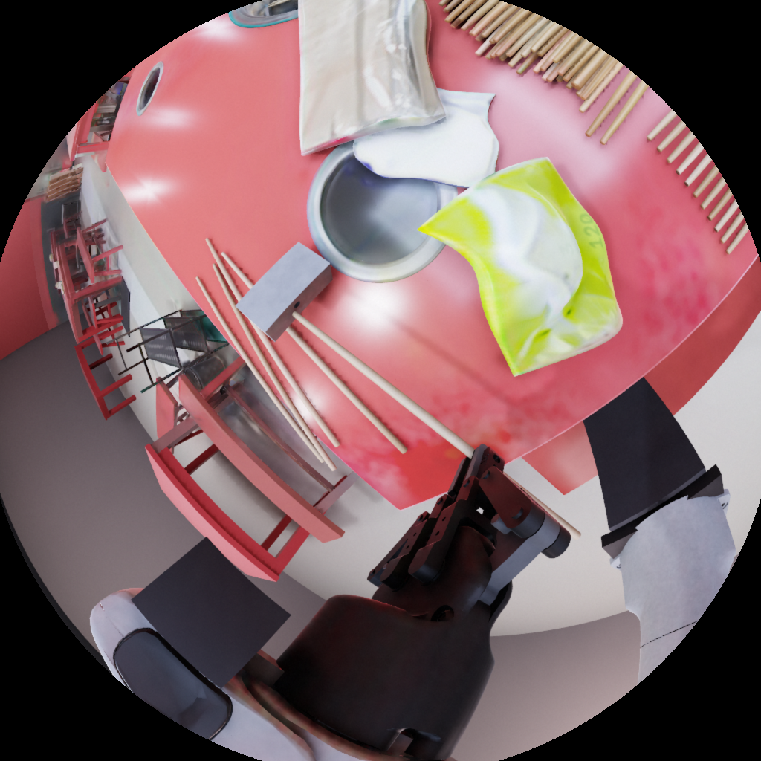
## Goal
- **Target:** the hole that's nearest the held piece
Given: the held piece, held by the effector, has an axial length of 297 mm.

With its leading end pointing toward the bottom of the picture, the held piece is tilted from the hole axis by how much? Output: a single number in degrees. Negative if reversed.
1
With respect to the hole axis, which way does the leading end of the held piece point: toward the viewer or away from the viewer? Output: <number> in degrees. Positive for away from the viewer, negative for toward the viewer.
5
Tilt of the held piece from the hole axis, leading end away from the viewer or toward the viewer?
away
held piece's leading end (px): (293, 313)
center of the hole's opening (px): (297, 304)
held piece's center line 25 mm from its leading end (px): (316, 331)
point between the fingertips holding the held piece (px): (480, 465)
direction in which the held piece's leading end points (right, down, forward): [-0.78, -0.61, 0.12]
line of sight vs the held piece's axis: 60 degrees
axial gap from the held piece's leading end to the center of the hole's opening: 2.2 mm
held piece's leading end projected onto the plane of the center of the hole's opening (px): (291, 311)
